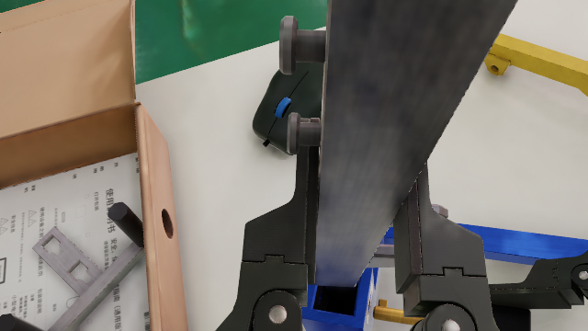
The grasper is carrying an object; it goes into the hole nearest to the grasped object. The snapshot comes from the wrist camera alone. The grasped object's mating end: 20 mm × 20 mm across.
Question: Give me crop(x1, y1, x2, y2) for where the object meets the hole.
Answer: crop(210, 131, 410, 331)
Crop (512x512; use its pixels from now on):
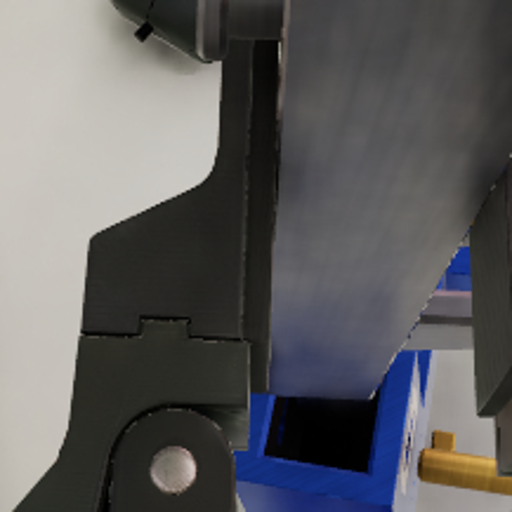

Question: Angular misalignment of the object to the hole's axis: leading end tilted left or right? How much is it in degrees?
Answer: Left, 4.9°

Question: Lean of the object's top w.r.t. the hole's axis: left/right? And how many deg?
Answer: Right, 4.9°

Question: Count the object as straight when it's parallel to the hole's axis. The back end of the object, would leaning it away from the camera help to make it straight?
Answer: Yes

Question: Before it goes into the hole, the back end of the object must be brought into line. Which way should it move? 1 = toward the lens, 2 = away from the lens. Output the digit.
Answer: 2

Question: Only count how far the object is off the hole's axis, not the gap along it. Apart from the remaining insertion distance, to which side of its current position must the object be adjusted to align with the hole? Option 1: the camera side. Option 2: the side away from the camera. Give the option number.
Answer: 1

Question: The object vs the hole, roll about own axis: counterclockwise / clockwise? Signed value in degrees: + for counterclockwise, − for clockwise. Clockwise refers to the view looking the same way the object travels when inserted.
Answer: 8.5

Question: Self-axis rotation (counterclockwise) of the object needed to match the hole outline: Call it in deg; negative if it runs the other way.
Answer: -8.5

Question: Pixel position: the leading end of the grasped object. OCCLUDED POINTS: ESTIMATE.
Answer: [319, 343]

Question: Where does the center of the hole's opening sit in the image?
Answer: [323, 412]

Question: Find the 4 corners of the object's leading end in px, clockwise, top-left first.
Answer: [267, 288], [374, 293], [372, 401], [263, 395]

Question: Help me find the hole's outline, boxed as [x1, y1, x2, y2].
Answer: [259, 353, 386, 474]

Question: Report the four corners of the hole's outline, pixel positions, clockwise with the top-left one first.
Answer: [280, 353], [386, 369], [368, 474], [259, 456]

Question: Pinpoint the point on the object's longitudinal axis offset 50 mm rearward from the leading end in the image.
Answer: [334, 284]

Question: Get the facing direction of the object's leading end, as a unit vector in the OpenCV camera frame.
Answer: [0.02, 0.35, 0.94]

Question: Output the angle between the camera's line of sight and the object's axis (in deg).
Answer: 10.6°

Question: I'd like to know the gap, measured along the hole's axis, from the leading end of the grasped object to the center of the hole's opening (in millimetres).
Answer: 21.9 mm

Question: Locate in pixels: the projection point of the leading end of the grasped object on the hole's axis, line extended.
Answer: [313, 374]

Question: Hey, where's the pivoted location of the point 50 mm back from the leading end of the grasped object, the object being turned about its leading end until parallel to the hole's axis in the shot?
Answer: [290, 227]

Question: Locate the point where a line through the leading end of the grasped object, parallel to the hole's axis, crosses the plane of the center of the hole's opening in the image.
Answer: [329, 383]

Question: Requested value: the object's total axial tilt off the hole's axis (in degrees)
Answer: 13.2°
